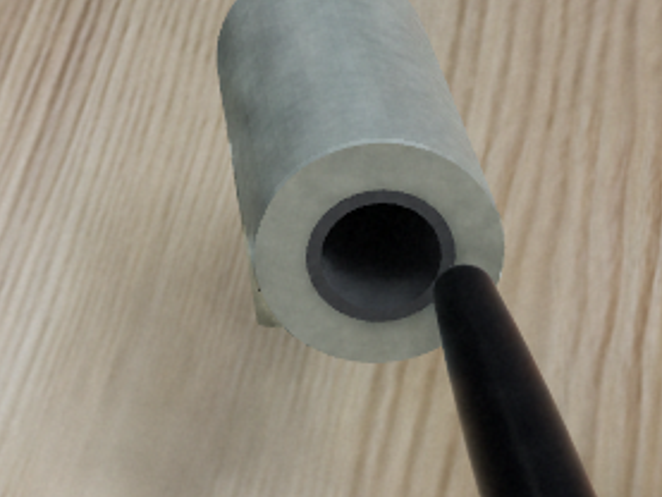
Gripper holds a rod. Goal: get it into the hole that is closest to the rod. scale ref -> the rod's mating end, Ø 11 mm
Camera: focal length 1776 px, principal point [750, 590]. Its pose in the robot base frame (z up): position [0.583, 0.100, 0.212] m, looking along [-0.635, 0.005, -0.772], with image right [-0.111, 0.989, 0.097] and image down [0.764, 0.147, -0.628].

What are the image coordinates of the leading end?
[460, 282]

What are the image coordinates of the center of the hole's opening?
[381, 257]

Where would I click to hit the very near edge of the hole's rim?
[364, 205]

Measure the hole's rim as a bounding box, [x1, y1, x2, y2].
[320, 202, 441, 309]

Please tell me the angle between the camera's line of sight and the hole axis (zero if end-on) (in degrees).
29

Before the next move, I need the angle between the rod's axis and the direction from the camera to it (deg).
32

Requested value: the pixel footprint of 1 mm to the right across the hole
8.0

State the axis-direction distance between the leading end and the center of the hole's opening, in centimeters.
1.50

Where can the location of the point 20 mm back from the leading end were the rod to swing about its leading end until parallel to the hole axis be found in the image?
[491, 371]

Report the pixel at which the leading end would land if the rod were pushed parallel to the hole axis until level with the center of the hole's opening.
[439, 222]

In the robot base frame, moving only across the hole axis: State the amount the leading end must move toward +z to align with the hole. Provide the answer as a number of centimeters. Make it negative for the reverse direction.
-0.39

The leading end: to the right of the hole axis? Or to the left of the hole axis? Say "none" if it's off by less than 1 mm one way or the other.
Right

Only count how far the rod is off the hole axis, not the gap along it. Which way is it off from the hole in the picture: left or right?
Right

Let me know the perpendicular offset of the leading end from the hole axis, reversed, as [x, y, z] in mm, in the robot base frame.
[3.6, -6.7, -3.9]

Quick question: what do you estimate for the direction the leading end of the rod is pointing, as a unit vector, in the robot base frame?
[-0.91, -0.38, -0.18]

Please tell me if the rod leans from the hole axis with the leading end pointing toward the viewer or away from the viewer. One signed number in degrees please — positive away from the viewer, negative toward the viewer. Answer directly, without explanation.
-1

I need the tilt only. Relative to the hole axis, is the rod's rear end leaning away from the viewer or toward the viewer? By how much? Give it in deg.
1 degree away

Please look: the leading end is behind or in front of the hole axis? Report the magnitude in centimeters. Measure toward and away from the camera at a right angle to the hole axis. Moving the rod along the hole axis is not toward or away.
0.25 cm in front

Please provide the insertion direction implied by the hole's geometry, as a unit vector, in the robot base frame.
[-0.90, -0.38, -0.20]
